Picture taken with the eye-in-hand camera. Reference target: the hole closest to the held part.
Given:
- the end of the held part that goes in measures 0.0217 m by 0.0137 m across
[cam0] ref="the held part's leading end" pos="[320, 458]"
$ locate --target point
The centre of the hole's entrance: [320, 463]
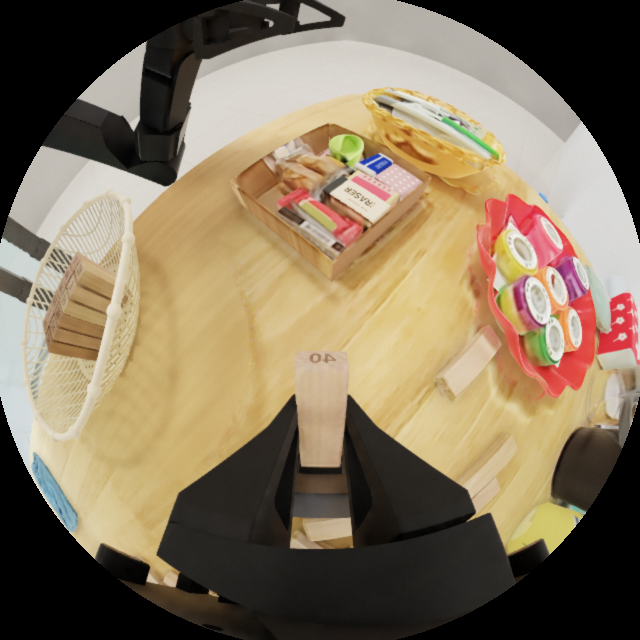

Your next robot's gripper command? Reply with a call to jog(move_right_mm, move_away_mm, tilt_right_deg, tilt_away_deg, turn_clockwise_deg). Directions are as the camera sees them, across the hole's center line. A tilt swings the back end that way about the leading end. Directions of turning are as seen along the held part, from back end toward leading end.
jog(-0.1, -0.1, 0, 8, 0)
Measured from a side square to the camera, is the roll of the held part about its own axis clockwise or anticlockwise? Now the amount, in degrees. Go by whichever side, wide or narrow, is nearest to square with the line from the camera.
0°
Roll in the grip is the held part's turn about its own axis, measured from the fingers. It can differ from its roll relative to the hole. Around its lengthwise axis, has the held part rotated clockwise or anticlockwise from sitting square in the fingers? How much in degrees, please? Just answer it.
clockwise, 1°
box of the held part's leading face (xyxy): [301, 449, 340, 467]
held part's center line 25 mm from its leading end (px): [321, 429]
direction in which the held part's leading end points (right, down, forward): [-0.01, 0.95, 0.31]
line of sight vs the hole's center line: 44°
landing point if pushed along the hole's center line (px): [320, 462]
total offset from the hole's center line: 0.2 mm
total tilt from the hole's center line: 8°
